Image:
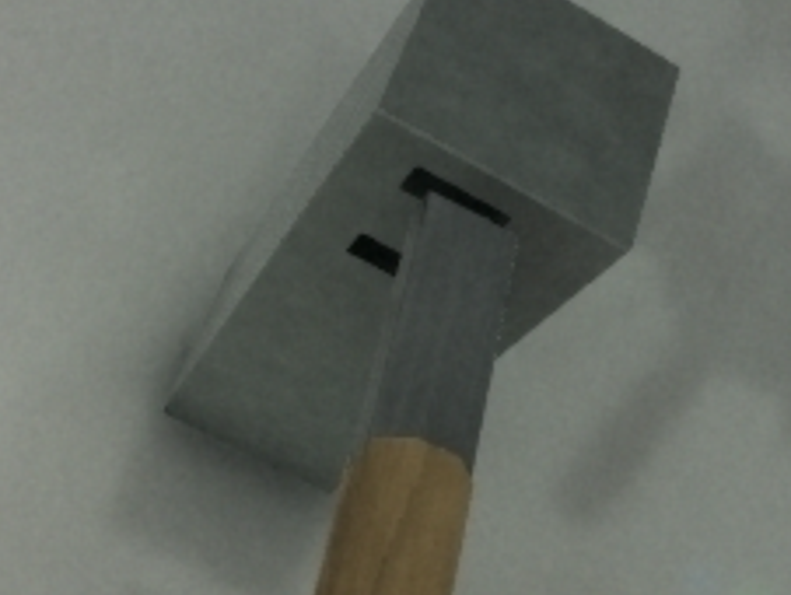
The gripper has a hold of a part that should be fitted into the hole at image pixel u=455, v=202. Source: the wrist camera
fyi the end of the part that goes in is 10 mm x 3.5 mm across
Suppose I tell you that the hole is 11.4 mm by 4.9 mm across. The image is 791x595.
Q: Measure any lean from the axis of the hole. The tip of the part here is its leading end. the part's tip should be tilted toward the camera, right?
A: yes

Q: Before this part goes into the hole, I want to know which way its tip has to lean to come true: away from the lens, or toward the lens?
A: Toward the lens

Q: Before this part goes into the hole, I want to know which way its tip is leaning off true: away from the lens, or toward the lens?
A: Away from the lens

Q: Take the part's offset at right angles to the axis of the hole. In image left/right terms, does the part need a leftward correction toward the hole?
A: Yes

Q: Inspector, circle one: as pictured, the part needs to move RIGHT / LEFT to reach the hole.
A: Left

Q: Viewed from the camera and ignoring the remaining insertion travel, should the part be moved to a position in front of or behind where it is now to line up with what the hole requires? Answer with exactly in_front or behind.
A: behind

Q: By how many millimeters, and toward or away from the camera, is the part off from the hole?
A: 7.2 mm toward the camera.

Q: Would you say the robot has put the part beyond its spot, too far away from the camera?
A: No

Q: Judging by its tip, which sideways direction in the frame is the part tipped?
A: Left

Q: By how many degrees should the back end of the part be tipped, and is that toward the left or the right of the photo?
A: 6°, toward the left.
